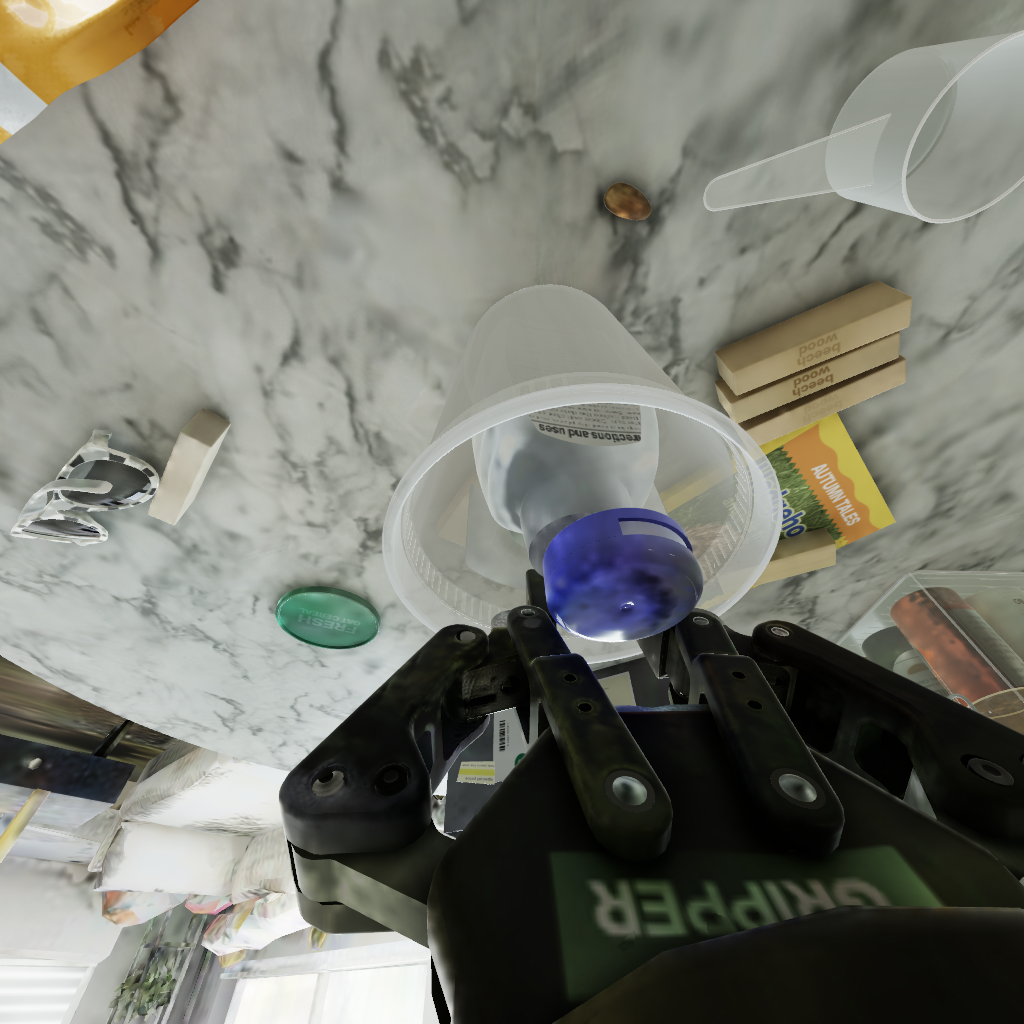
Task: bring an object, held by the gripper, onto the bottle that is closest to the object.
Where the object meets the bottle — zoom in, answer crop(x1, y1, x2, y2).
crop(490, 390, 780, 680)
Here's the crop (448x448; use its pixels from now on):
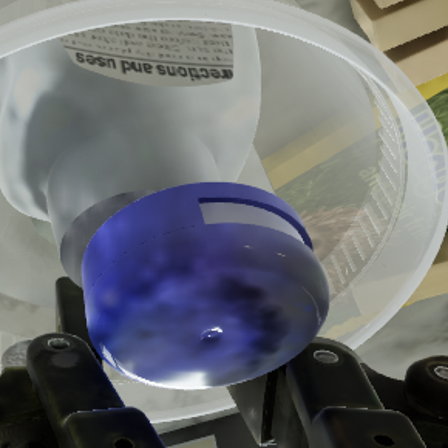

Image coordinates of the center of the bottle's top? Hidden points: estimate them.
(142, 250)

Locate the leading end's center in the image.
(192, 262)

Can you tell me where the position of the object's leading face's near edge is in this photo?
(178, 184)

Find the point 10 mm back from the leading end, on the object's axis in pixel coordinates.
(204, 307)

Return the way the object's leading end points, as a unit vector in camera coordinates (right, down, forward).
[-0.03, -0.68, 0.73]

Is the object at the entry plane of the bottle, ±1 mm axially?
No

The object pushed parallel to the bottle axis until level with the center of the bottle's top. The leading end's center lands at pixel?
(188, 248)

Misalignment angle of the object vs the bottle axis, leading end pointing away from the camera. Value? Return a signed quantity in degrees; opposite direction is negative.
-1
